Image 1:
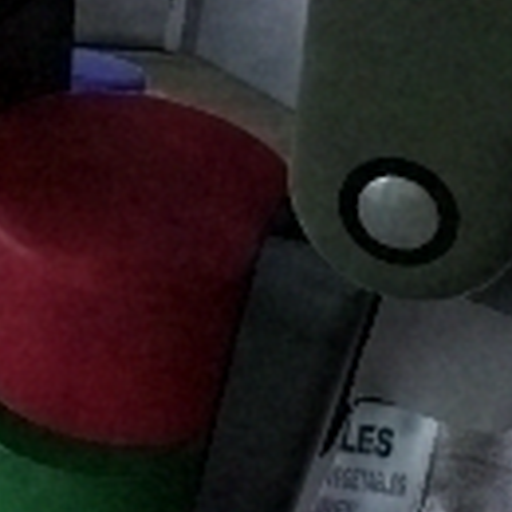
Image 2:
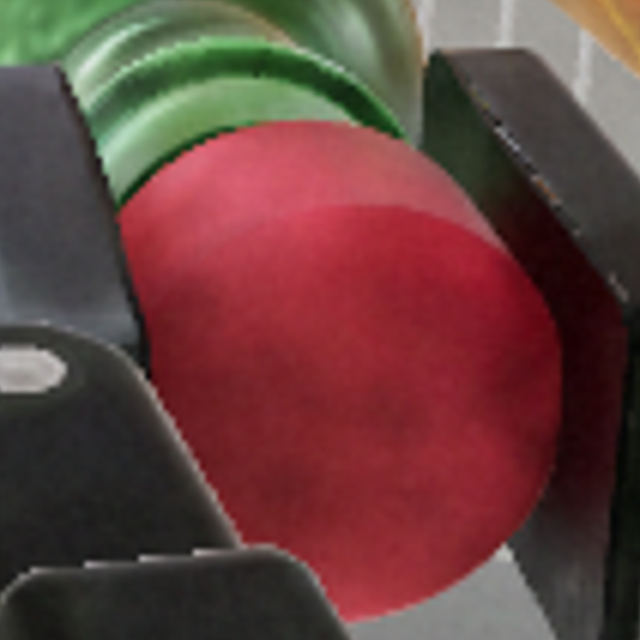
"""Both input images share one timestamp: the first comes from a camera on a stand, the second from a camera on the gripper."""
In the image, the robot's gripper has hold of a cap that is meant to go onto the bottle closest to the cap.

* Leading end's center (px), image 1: [122, 327]
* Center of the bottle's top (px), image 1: [106, 395]
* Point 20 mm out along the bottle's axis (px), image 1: [142, 156]
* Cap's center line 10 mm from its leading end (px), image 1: [142, 224]
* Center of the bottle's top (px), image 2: [268, 300]
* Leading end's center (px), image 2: [287, 317]
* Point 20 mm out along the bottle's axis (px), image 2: [312, 380]
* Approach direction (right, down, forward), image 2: [0.05, -0.07, 1.00]
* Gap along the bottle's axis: 6.2 mm
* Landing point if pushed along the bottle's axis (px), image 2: [274, 295]
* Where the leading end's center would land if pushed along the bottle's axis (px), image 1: [111, 395]
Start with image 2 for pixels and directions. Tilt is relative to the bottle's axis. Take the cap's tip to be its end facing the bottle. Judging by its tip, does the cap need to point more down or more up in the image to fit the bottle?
down
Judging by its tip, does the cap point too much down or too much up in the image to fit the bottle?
up
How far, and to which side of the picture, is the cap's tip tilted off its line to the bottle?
7° to the left
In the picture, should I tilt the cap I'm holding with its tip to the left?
No
